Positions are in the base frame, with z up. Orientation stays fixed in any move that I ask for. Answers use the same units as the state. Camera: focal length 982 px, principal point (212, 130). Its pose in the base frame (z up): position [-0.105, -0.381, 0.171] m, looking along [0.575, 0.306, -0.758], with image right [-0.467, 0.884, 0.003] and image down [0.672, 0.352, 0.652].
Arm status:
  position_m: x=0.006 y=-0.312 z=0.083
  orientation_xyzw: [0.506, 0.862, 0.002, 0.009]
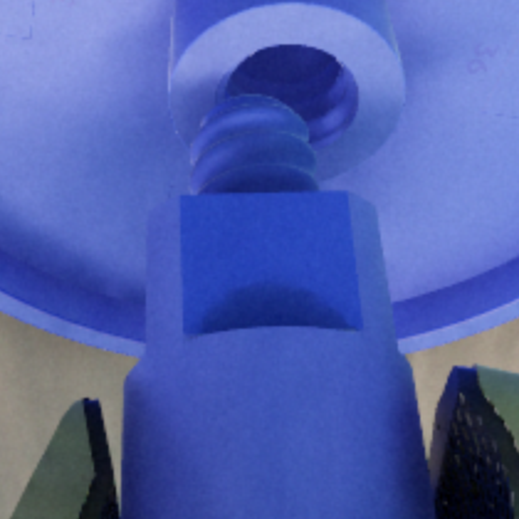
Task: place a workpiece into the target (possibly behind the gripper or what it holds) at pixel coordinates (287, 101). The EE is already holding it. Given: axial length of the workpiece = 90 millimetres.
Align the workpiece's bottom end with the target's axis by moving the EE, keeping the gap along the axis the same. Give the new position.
x=0.002 y=-0.306 z=0.083
